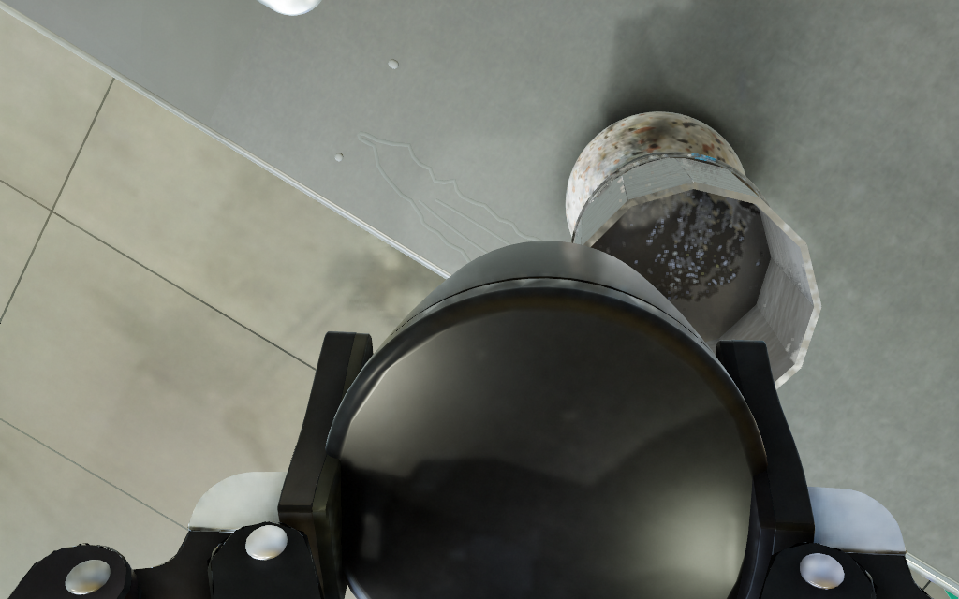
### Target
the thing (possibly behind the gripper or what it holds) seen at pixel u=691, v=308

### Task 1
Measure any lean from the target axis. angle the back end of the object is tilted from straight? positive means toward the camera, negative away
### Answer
-1.7°
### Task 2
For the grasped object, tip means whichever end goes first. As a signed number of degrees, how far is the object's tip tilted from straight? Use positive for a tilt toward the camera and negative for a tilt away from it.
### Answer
+1.7°
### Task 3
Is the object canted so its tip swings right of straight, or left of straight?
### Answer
Left
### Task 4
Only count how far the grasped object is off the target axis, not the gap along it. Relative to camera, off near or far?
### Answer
Far
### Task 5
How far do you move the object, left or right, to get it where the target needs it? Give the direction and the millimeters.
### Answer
28.3 mm right
